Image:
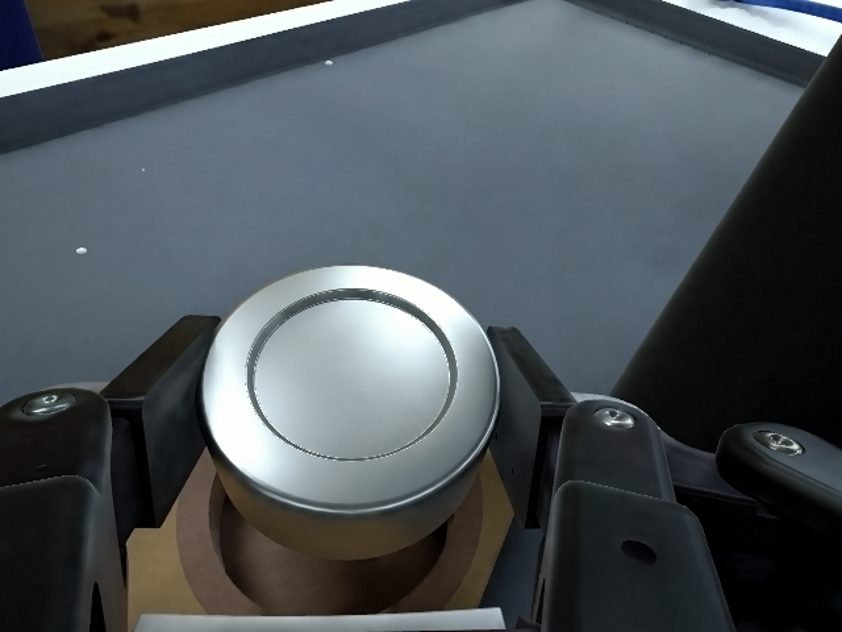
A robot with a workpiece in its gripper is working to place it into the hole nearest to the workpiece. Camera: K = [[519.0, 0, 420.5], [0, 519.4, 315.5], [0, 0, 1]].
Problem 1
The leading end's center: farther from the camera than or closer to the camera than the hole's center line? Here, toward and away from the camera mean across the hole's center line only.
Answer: farther

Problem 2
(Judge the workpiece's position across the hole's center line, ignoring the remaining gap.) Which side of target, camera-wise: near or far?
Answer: Far.

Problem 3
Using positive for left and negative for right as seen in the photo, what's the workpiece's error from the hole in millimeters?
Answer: -4.1 mm

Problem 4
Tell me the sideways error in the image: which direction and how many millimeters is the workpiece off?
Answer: Right, 4.1 mm

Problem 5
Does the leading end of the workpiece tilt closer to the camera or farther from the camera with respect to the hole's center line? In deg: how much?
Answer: 0.7 deg farther

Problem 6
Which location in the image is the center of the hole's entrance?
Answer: x=336, y=487

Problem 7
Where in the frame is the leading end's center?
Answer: x=353, y=423

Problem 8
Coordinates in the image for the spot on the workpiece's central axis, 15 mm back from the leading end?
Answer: x=354, y=384

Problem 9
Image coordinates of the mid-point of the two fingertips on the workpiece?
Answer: x=356, y=355

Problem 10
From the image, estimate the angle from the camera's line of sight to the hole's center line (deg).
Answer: 24.1

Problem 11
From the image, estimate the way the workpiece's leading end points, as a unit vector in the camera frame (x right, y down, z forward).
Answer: [-0.11, 0.66, 0.74]

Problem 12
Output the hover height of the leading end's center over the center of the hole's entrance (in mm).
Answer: 22.1

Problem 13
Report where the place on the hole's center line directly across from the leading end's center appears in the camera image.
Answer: x=334, y=442

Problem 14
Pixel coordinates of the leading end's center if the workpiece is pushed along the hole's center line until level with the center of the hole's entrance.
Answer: x=353, y=469

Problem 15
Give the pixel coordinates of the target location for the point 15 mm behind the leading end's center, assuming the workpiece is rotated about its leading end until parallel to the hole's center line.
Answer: x=353, y=383
